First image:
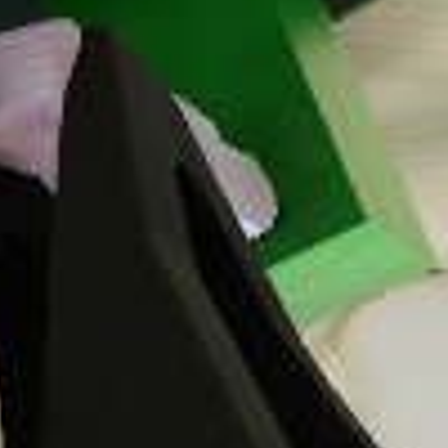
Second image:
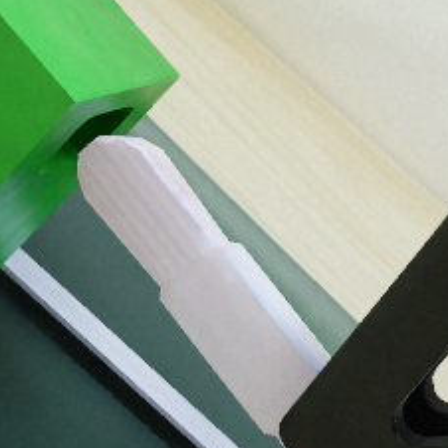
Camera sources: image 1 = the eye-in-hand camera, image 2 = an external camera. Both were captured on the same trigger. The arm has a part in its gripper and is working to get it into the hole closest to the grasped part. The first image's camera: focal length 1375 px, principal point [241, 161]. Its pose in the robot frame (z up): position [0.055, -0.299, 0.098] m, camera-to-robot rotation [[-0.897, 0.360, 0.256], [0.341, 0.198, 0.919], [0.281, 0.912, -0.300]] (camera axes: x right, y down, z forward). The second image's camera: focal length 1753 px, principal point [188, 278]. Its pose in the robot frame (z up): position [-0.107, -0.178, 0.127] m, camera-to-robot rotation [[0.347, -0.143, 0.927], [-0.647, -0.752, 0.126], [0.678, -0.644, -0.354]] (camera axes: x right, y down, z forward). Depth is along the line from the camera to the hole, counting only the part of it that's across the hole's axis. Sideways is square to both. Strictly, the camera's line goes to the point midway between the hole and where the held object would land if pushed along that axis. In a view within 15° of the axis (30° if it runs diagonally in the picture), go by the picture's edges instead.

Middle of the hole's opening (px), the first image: [224, 208]
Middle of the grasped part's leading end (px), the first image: [231, 212]
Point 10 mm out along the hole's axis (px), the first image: [197, 195]
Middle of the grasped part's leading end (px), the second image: [102, 145]
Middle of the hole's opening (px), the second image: [87, 140]
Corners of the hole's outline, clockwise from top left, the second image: [88, 116], [139, 103], [85, 161], [32, 177]
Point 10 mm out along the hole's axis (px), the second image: [135, 196]
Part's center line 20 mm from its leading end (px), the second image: [195, 264]
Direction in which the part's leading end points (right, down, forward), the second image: [-0.61, -0.78, 0.12]
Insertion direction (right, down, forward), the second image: [-0.65, -0.75, 0.13]
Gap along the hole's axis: 2 mm
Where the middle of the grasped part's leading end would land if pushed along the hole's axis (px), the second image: [91, 132]
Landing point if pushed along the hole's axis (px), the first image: [237, 215]

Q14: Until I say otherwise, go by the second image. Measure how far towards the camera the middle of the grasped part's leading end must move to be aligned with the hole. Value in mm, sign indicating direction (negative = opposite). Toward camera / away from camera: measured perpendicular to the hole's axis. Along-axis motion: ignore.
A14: -2

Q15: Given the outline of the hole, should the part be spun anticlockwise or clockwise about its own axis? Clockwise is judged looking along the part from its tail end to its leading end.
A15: Anticlockwise

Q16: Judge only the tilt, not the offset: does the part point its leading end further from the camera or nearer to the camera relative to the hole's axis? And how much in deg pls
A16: 1 degree nearer

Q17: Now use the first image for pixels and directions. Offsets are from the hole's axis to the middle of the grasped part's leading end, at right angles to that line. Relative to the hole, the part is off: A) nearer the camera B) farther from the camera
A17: A

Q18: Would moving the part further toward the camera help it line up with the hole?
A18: No

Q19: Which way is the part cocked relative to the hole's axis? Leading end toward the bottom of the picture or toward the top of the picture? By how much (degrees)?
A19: 2 degrees down

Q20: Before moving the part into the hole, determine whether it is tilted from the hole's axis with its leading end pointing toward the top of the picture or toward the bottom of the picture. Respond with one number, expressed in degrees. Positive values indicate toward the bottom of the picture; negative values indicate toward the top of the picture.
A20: 2
